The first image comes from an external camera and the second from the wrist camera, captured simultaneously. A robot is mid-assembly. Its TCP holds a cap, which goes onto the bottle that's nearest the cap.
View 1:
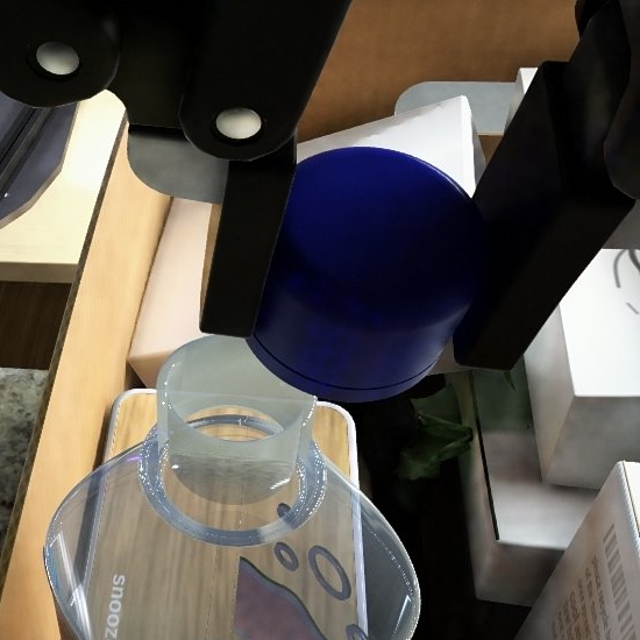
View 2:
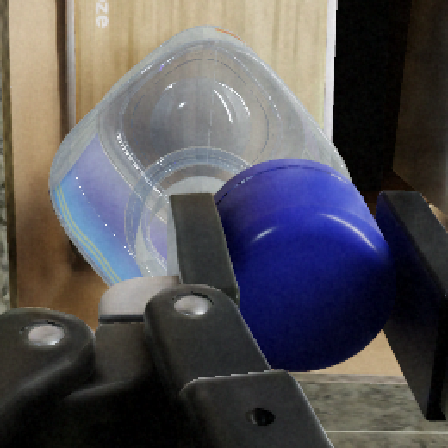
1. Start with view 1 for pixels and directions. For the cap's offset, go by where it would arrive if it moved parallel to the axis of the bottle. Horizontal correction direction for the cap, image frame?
left

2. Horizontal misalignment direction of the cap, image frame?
right

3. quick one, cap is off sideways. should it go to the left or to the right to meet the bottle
to the left

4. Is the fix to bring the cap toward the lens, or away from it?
Toward the lens, 6.4 mm.

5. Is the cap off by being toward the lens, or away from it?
Away from the lens, 6.4 mm.

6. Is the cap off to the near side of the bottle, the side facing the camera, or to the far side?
far

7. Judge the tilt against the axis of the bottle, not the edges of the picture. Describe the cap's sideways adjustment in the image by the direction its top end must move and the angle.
Left, 6°

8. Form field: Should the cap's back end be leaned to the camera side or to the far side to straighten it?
The back end should be leaned 13° to the far side.
